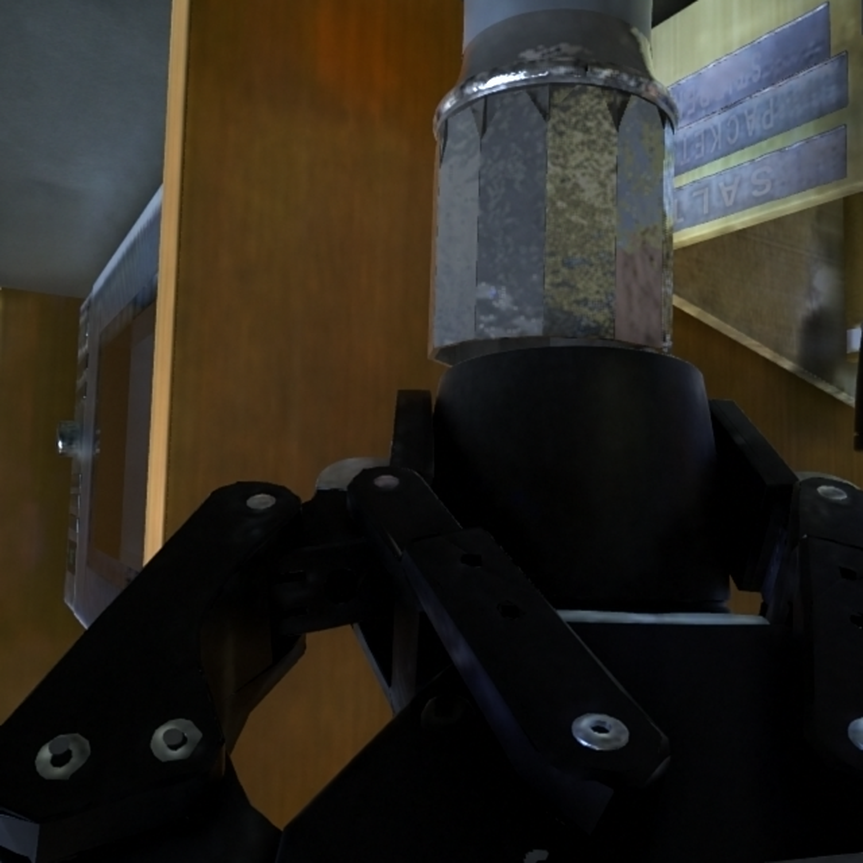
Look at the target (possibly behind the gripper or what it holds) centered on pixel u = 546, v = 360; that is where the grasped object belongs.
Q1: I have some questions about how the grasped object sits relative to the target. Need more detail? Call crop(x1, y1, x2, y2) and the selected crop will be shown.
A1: crop(330, 230, 820, 720)
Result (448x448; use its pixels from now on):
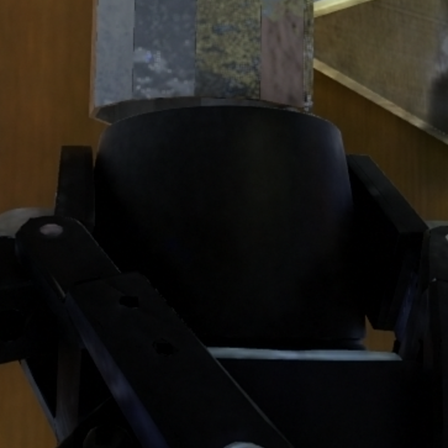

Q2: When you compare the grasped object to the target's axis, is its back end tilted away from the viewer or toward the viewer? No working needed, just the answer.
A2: toward

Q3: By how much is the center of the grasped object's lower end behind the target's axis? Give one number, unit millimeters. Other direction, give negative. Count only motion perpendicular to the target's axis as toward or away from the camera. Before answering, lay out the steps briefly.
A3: Leading end at (217, 136), target at (198, 118)
Gap along the axis ≈ 5.2 mm
Pushed straight on, it lands at (217, 112)
Its miss has a component of 5.8 px toward the viewer
Scale that way ≈ 0.78 px/mm
Offset = 5.8 / 0.78 = 7.4 mm
So: -7.4

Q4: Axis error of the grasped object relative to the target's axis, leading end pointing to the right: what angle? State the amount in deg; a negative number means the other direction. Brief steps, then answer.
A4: Leading end at (217, 136)
30 mm back along its center line: (217, 275)
If it were straight, that would be at (215, 275)
The difference has a component of 2.3 px to the right
At about 4.79 px/mm, that's 2.3 / 4.79 = 0.5 mm
Its back end leans asin(0.5 / 30) = 1° that way, so its leading end points to the left
So: -1

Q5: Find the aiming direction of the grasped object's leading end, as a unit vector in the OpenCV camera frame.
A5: [0.02, -0.98, 0.17]

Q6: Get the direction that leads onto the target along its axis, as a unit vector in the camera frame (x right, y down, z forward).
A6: [0.02, -1.00, 0.08]

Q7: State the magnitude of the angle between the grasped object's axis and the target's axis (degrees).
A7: 5°
